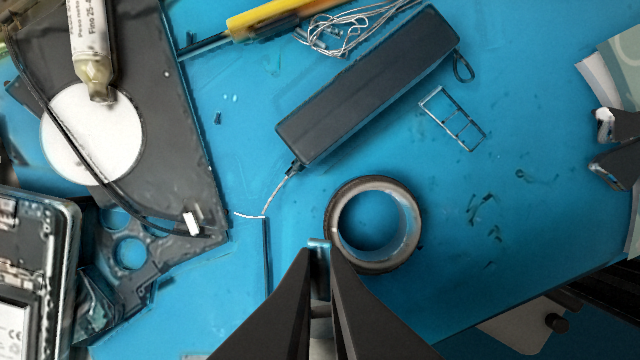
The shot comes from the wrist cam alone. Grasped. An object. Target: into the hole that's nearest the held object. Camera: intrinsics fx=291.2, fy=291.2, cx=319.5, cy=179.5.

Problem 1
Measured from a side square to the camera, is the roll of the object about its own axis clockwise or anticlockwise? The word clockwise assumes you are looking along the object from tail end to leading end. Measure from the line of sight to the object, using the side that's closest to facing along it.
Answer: clockwise
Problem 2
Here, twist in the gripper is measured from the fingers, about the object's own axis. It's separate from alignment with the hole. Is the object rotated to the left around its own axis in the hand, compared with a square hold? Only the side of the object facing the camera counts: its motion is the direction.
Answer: yes
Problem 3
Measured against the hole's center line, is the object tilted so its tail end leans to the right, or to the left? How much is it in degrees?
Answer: right, 5°
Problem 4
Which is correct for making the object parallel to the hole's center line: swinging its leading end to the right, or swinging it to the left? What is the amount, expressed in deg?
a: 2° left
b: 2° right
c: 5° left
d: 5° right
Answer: d
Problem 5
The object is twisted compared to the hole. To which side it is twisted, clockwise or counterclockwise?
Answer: Clockwise
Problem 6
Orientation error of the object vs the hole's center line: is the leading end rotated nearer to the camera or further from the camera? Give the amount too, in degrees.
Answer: further, 4°
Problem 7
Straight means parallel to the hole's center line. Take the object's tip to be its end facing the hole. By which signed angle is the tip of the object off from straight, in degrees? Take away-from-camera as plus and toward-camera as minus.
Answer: +4°
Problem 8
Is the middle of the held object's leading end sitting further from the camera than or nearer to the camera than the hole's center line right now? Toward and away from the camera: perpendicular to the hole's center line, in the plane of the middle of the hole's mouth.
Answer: further
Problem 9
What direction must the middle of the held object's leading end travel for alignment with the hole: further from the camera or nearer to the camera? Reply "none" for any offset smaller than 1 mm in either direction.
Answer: nearer
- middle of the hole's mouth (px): (322, 311)
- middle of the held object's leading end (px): (320, 297)
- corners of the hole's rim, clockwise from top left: (309, 307), (335, 304), (337, 316), (309, 319)
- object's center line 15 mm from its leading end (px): (320, 270)
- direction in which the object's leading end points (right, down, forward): [0.02, 0.90, 0.45]
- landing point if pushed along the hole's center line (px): (322, 307)
